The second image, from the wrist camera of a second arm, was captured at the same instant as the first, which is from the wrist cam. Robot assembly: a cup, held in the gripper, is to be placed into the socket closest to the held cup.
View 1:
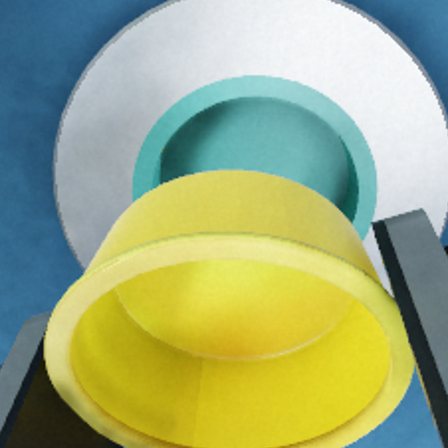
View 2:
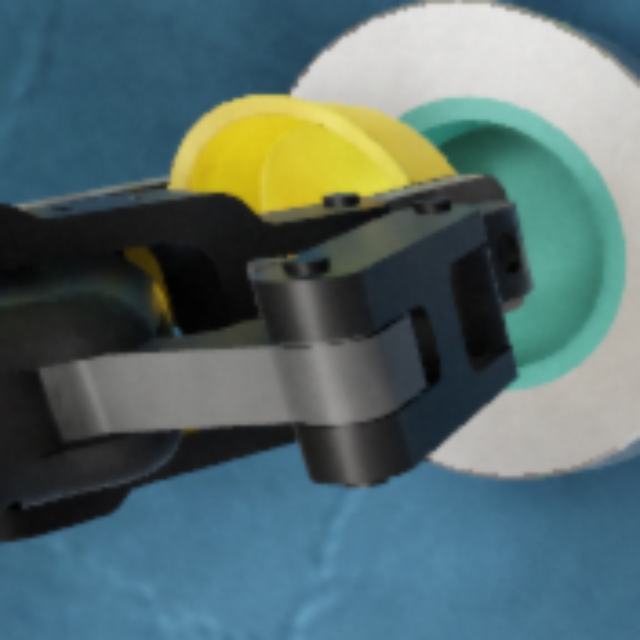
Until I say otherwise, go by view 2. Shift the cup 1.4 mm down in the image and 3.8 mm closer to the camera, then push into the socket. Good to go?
Not yet. Tilt the cup's rear end 12 degrees up in the image and 5 degrees closer to the camera, pivoting on its leading end. Then make that move, and guide it straight in.
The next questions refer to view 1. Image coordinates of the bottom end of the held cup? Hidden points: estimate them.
(235, 275)
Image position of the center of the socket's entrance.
(255, 199)
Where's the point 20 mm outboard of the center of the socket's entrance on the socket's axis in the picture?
(258, 242)
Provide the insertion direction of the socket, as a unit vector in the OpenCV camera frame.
[-0.02, -0.37, 0.93]
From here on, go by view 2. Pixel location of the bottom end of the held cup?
(373, 229)
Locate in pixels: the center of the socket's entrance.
(485, 246)
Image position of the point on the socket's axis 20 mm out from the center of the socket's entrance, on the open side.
(431, 242)
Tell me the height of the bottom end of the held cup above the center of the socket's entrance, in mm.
32.1 mm
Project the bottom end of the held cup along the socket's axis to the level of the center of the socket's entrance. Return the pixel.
(465, 237)
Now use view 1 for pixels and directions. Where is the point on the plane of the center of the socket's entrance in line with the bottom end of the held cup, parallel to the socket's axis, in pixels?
(237, 198)
